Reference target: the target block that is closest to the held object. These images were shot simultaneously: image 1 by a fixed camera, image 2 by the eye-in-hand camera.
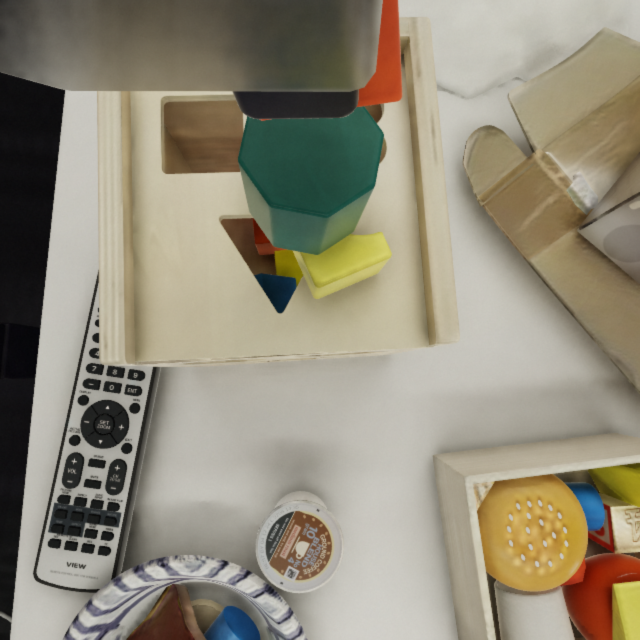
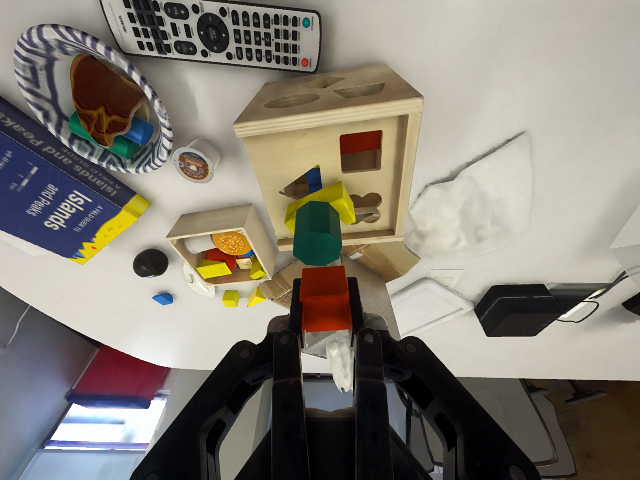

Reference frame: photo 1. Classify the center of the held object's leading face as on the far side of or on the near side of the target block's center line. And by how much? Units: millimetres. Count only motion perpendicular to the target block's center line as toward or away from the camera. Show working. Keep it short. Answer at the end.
Photo 1: leading end at (327, 50), target block at (311, 145)
Photo 2: leading end at (324, 283), target block at (317, 250)
Let g be the gap along the axis, d the offset away from photo 1's camera, and s the offset to the right in photo 1
s ≈ 2.5 mm
In photo 1 it looks 18.6 mm out along the axis: 0.46 g + 0.89 d - 0.02 s = 18.6
In photo 2 it looks 22.7 mm out along the axis: 0.73 g - 0.03 d + 0.69 s = 22.7
Solving: g = 29.0 mm, d = 6.0 mm
Answer: Far side, 6.0 mm
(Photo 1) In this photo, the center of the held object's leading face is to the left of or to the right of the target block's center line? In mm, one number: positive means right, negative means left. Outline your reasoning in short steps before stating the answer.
Leading end at (327, 50), target block at (311, 145)
Gap along the axis ≈ 29.1 mm
Pushed straight on, it lands at (321, 125)
Its miss has a component of 9.0 px right
Scale that way ≈ 3.68 px/mm
Offset = 9.0 / 3.68 = 2.4 mm
Answer: 2.4
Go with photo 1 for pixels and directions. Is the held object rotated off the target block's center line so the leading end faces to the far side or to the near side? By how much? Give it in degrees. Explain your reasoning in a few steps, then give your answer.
Leading end at (327, 50)
10 mm back along its center line: (317, 12)
If it were straight, that would be at (329, 13)
The difference has a component of 1.0 px to the far side
At about 4.91 px/mm, that's 1.0 / 4.91 = 0.2 mm
Its back end leans asin(0.2 / 10) = 1° that way, so its leading end points to the near side
Answer: Near side, 1°
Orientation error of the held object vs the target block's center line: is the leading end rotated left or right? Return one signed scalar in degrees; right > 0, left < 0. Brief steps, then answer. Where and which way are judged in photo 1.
Leading end at (327, 50)
10 mm back along its center line: (317, 12)
If it were straight, that would be at (329, 13)
The difference has a component of 12.7 px left
At about 5.34 px/mm, that's 12.7 / 5.34 = 2.4 mm
Its back end leans asin(2.4 / 10) = 14° that way, so its leading end points right
Answer: 14
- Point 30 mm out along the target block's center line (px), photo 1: (314, 73)
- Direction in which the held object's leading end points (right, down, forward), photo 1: [0.20, 0.14, 0.97]
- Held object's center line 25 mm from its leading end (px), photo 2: (326, 310)
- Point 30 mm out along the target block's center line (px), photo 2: (316, 282)
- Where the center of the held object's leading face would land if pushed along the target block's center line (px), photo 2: (324, 253)
